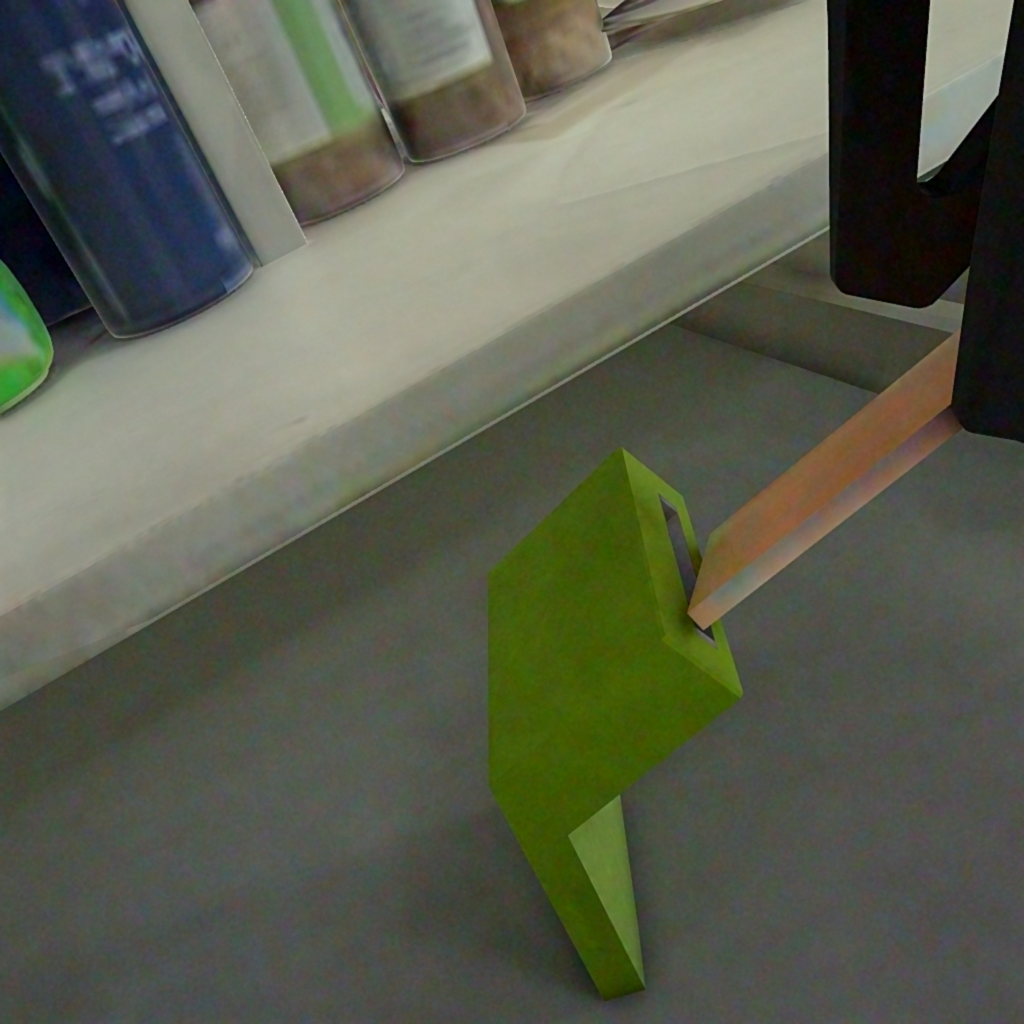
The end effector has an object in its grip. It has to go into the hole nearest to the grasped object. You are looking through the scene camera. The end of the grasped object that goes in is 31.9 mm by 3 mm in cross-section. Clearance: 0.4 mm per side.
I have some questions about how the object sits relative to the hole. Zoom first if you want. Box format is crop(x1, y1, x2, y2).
crop(404, 200, 1024, 820)
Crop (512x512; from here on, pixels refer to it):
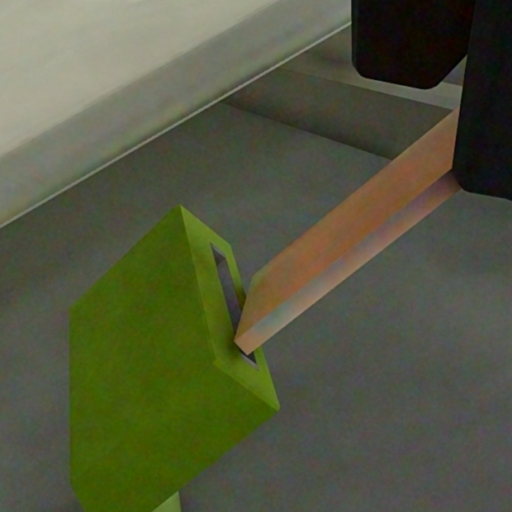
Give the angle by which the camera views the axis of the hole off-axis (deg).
73°
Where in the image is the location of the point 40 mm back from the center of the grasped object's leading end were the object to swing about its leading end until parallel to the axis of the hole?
(441, 146)
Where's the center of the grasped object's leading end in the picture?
(249, 312)
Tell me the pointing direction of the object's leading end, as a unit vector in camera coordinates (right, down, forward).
[-0.68, 0.62, 0.38]
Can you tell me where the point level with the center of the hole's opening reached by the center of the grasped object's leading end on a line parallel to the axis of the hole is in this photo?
(240, 320)
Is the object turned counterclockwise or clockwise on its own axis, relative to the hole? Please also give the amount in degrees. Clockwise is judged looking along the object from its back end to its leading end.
clockwise, 21°
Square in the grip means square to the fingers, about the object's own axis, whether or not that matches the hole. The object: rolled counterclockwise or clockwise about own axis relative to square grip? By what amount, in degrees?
clockwise, 28°
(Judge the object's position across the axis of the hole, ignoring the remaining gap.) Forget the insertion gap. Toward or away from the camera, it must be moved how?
Away from the camera
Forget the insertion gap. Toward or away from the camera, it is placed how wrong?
Too much toward the camera
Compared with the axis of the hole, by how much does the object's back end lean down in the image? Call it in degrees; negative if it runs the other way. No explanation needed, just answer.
2
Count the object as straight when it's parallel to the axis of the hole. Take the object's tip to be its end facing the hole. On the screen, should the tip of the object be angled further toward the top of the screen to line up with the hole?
No
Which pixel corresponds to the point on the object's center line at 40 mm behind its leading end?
(447, 153)
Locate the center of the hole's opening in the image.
(232, 300)
